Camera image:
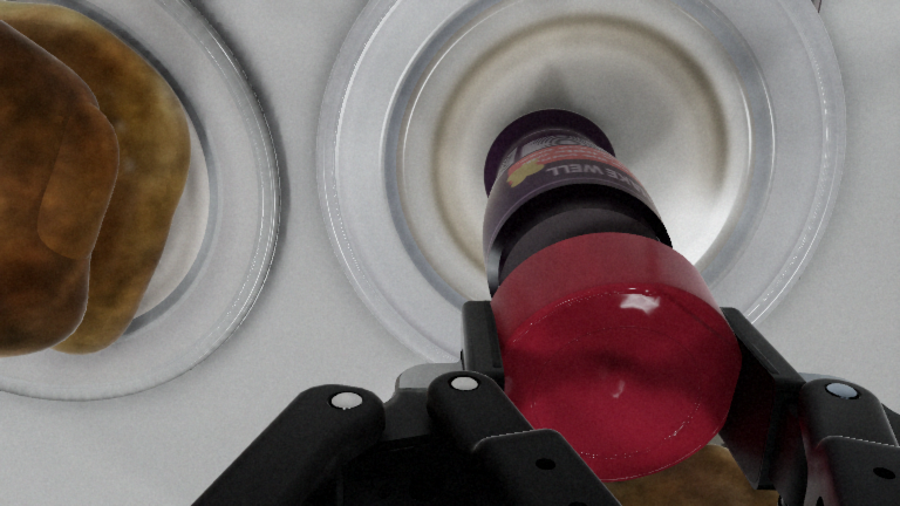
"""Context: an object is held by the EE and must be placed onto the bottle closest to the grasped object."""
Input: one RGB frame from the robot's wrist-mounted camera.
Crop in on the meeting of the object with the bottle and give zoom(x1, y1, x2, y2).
zoom(370, 86, 790, 506)
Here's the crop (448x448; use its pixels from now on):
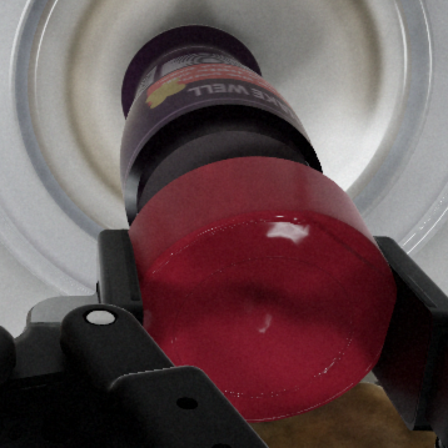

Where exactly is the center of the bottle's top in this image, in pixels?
(230, 219)

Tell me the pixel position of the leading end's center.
(242, 262)

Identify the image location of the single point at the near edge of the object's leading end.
(210, 161)

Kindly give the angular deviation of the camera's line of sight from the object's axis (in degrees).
37 degrees

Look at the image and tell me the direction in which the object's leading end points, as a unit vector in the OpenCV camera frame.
[-0.01, -0.50, 0.87]

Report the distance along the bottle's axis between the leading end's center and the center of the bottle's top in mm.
21 mm

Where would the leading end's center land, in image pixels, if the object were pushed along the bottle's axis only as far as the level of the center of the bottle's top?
(229, 220)

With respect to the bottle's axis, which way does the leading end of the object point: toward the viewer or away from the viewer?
toward

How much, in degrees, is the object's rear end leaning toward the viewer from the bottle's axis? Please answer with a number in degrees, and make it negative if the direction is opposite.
-9
